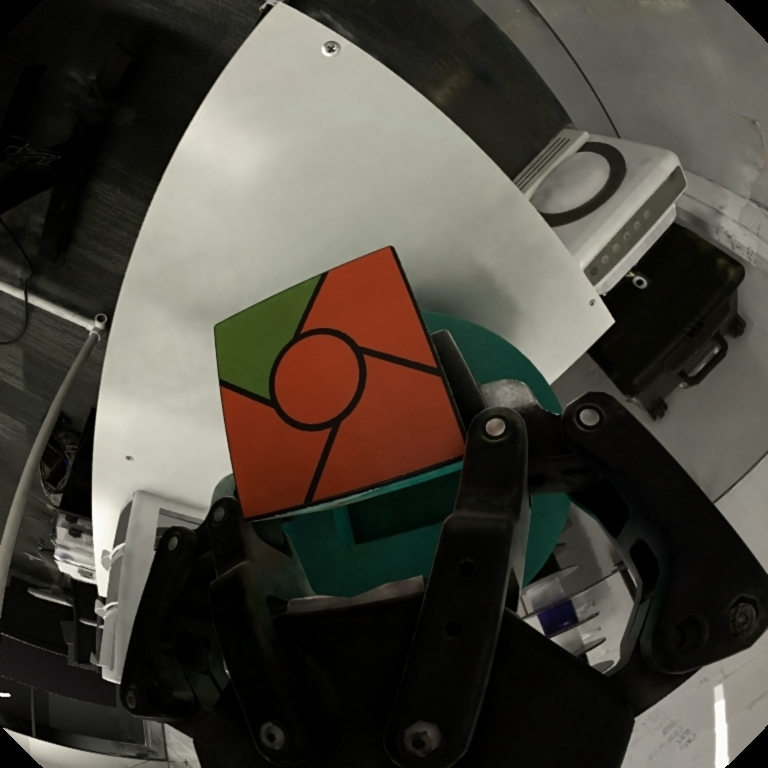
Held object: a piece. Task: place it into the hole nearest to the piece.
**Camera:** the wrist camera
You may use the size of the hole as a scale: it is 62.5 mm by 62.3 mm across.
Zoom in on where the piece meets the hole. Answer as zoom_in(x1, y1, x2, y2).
zoom_in(250, 230, 680, 660)
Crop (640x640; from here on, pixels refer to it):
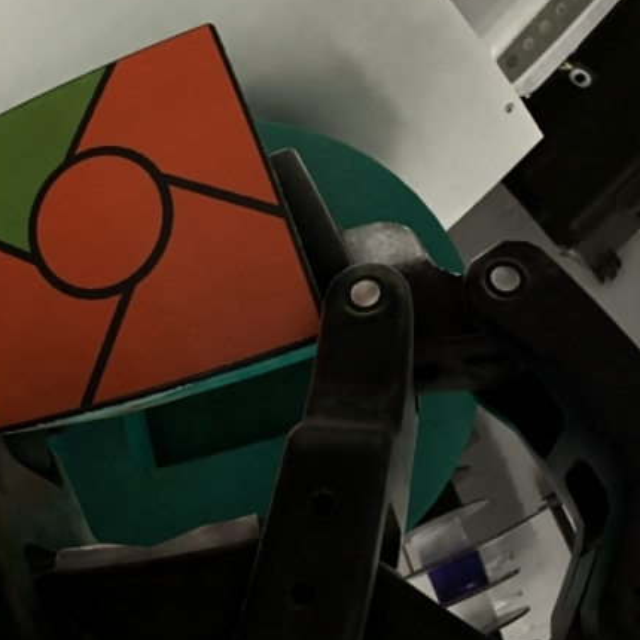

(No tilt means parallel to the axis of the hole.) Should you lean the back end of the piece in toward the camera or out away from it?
away

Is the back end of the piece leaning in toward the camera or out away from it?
toward

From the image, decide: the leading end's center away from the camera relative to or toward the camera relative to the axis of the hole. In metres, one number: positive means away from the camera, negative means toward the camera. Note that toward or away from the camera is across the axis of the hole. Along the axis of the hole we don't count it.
0.0133

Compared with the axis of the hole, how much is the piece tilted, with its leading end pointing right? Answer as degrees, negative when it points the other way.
10

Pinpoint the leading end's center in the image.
(188, 280)

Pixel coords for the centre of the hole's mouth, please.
(221, 332)

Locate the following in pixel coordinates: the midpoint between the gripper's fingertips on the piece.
(154, 222)

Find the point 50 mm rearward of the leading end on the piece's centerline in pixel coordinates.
(114, 232)

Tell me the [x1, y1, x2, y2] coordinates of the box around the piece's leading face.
[69, 147, 330, 415]

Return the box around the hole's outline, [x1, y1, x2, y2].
[93, 205, 369, 473]

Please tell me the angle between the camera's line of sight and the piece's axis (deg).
18°

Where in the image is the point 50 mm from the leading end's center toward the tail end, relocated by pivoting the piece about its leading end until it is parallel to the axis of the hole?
(148, 175)

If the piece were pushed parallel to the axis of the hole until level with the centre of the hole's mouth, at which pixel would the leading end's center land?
(193, 294)

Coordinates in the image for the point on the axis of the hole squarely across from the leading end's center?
(218, 321)
